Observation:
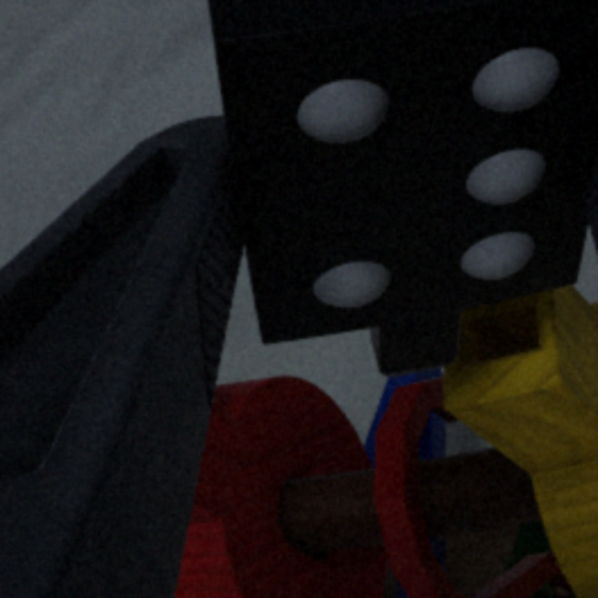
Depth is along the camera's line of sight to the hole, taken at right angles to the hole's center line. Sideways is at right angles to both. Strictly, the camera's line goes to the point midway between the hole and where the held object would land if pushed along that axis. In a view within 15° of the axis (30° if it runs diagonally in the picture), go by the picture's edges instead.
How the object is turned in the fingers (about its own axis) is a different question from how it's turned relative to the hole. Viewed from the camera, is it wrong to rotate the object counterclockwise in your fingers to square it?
Yes
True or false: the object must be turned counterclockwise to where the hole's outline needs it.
False
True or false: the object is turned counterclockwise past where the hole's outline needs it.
True
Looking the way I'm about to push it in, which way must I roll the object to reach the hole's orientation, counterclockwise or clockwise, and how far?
Clockwise, 14°.
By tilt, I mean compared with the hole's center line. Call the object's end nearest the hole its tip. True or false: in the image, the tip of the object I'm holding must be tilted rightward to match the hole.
True
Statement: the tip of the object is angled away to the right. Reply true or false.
false
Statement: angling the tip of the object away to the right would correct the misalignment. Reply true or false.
true
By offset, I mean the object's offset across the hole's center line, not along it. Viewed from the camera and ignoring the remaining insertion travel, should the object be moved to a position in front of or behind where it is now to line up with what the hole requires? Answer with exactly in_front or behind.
behind
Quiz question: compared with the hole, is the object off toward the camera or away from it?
Toward it
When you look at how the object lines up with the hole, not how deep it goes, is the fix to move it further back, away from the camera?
Yes
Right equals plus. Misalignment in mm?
-8.8 mm
